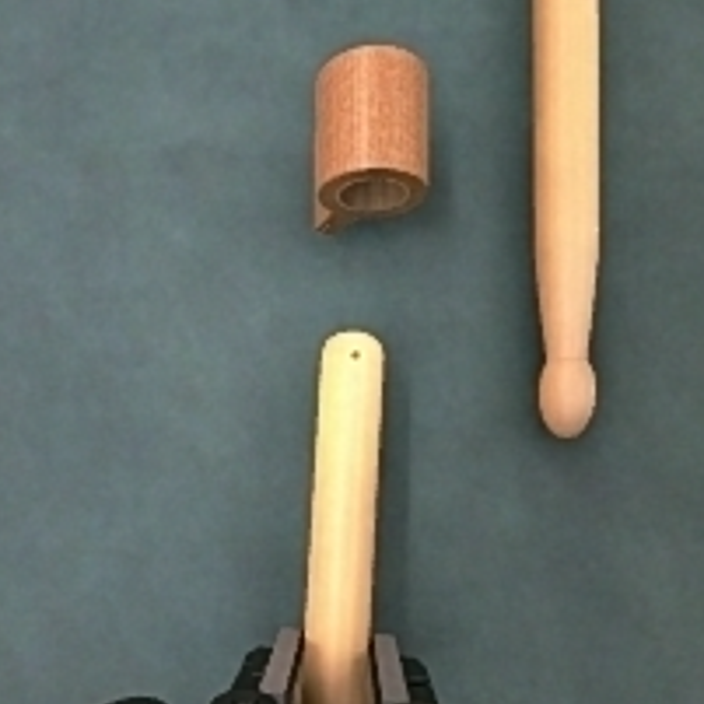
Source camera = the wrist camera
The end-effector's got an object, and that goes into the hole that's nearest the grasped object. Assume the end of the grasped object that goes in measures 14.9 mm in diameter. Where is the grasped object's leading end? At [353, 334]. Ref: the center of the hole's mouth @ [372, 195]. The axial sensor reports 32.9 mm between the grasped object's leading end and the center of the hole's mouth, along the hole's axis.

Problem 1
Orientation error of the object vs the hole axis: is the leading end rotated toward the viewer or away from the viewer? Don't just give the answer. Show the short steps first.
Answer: If it were straight, the object would be seen about 77° from end-on
It's seen about 71° from end-on
Its back end leans 77 - 71 = 6° toward the viewer, so its leading end points away from the viewer
Answer: Away
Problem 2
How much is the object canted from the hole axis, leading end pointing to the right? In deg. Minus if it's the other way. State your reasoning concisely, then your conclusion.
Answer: Leading end at [353, 334]
50 mm back along its center line: [342, 538]
If it were straight, that would be at [354, 538]
The difference has a component of 11.8 px to the left
At about 4.12 px/mm, that's 11.8 / 4.12 = 2.9 mm
Its back end leans asin(2.9 / 50) = 3° that way, so its leading end points to the right
Answer: 3
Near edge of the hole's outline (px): [372, 179]
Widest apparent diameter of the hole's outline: 67 px
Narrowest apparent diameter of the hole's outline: 30 px
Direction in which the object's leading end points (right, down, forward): [0.06, -0.99, 0.08]
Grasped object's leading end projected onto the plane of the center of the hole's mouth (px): [353, 199]
